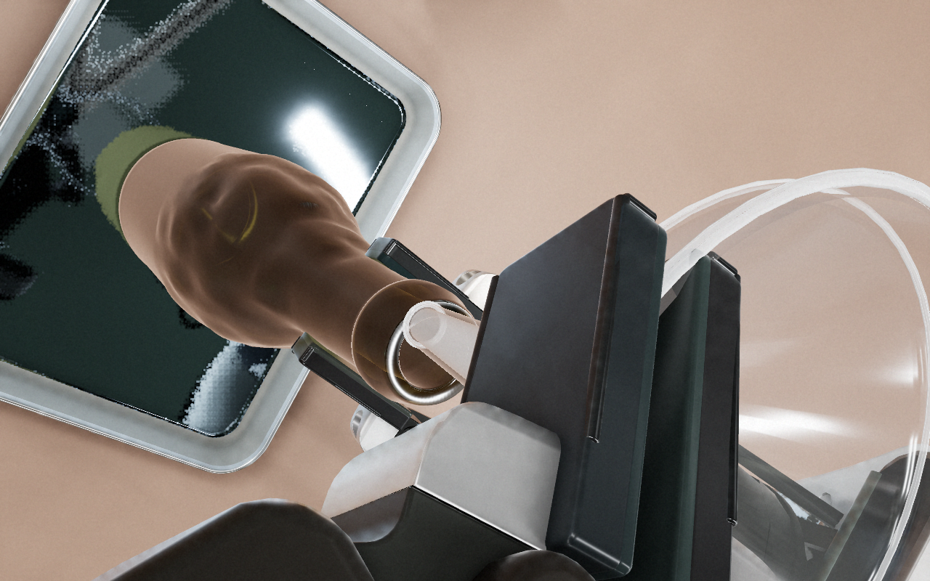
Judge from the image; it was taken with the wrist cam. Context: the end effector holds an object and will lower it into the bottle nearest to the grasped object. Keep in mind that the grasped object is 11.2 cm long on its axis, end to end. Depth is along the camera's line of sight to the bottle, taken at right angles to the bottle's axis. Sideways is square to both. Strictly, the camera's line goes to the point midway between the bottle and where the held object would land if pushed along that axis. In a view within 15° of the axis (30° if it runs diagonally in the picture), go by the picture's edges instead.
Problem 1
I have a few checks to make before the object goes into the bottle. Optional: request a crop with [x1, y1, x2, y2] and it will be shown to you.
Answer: [280, 200, 530, 450]
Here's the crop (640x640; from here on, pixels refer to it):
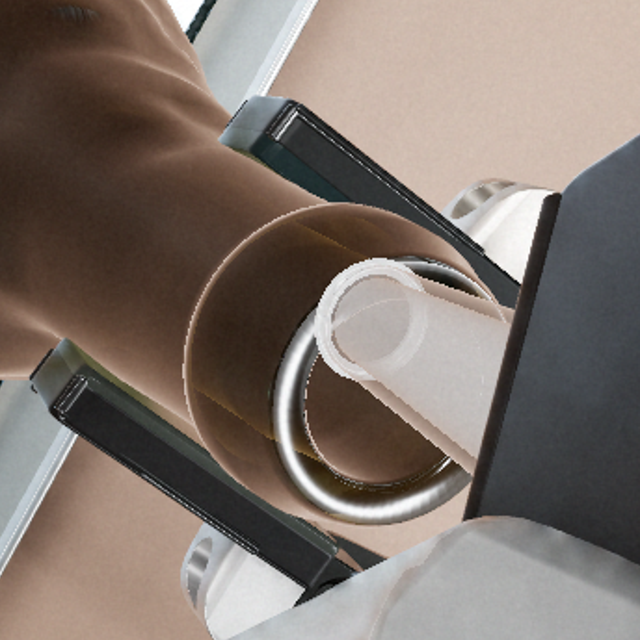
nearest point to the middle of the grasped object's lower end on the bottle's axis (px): (407, 400)
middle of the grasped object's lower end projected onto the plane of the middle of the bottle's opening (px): (358, 312)
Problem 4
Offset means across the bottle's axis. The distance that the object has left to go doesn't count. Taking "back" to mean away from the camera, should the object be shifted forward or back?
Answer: back
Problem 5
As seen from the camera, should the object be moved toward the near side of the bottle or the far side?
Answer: far
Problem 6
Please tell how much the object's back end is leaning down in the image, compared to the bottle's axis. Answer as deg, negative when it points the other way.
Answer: 0
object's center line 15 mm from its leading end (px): (444, 360)
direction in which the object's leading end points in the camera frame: [-0.50, -0.23, 0.83]
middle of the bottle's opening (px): (397, 394)
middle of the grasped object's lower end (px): (368, 317)
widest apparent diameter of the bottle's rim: 200 px
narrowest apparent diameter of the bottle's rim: 167 px
